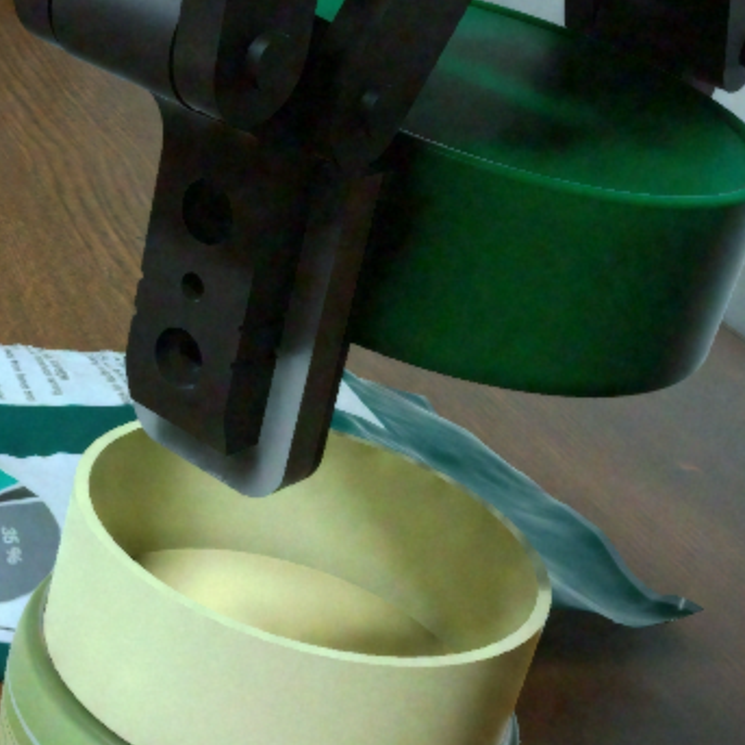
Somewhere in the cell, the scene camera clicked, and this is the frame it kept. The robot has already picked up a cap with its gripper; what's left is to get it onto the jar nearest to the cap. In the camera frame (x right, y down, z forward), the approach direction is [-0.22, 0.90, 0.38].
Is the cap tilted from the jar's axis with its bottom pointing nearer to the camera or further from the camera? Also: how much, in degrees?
5.4 deg further
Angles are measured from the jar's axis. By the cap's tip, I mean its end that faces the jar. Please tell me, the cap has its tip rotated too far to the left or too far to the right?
Too far to the left.
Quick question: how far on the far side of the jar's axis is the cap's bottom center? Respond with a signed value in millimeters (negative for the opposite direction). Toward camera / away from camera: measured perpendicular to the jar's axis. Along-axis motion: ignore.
+8
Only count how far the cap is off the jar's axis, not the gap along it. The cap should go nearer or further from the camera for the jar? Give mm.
Nearer, 8 mm.
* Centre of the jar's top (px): x=314, y=523
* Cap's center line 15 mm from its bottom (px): x=476, y=133
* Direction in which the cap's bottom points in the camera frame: [-0.25, 0.85, 0.47]
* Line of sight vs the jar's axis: 63.5 deg
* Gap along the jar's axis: 37 mm
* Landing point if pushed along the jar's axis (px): x=358, y=507
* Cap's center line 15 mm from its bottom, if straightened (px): x=471, y=129
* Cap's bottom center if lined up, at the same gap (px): x=392, y=253
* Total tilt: 5.9 deg
